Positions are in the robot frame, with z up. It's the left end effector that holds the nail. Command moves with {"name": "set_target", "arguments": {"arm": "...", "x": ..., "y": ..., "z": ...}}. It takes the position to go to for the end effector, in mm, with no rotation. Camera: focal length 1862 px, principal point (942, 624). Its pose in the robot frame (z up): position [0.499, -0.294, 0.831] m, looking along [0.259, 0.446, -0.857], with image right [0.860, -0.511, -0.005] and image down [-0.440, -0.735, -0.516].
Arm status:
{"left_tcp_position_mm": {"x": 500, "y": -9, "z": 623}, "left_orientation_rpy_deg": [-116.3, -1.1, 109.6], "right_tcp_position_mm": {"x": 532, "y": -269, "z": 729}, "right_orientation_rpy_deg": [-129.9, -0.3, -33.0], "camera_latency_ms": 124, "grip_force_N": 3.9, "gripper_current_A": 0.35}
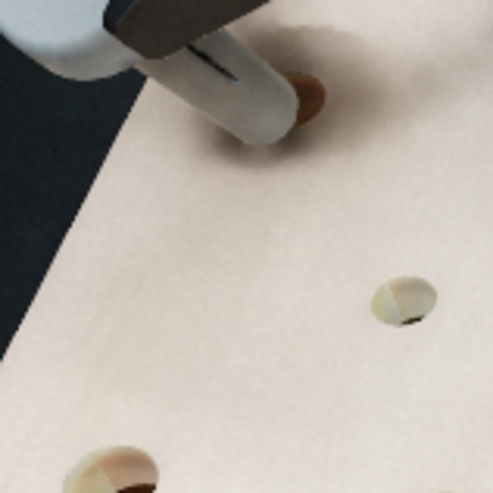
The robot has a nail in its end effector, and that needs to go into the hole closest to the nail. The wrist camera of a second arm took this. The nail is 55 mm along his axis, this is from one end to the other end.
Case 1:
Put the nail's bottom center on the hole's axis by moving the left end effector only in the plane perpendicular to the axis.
{"name": "set_target", "arguments": {"arm": "left", "x": 505, "y": 5, "z": 623}}
